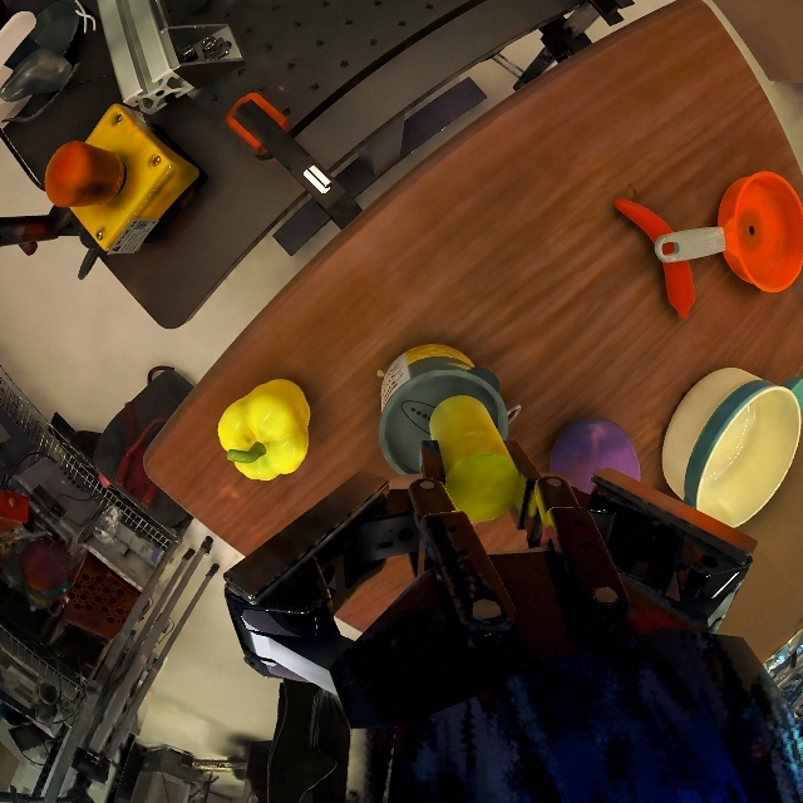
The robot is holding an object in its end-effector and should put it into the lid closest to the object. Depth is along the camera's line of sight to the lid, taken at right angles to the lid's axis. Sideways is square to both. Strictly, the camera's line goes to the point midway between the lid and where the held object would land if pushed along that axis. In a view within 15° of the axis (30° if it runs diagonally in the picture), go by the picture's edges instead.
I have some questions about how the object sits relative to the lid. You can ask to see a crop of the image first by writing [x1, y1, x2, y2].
[290, 310, 580, 600]
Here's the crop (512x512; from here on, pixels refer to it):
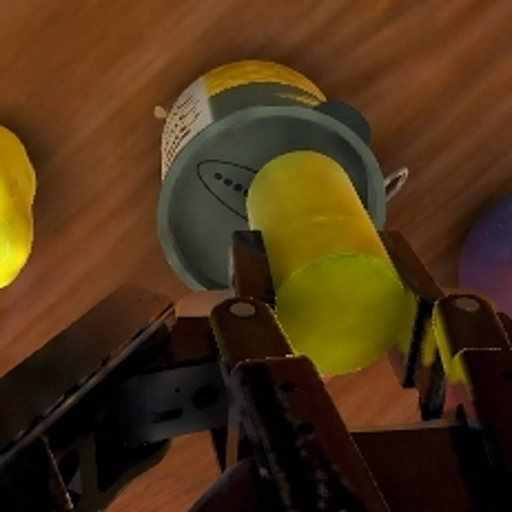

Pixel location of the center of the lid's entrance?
[274, 217]

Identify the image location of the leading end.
[300, 201]

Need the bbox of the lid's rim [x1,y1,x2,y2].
[169, 117, 375, 305]

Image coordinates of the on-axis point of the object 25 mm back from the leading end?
[313, 243]

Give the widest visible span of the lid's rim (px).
210

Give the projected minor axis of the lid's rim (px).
185

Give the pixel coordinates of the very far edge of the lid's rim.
[305, 299]

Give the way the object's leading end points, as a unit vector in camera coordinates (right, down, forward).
[0.00, -0.36, 0.93]

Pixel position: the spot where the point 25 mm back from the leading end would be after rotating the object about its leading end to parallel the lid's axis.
[318, 244]

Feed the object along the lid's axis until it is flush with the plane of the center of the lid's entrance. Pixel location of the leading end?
[297, 195]

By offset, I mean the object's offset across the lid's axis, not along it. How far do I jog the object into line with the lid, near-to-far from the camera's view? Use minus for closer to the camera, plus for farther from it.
+3.8 mm

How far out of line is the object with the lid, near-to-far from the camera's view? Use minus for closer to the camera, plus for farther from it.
-3.8 mm

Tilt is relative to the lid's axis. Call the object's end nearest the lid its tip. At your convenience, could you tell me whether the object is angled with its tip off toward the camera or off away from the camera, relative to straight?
Away

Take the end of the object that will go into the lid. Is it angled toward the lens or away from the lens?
Away from the lens

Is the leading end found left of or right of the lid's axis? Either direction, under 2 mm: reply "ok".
right

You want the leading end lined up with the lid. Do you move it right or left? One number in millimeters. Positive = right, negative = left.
-8.4
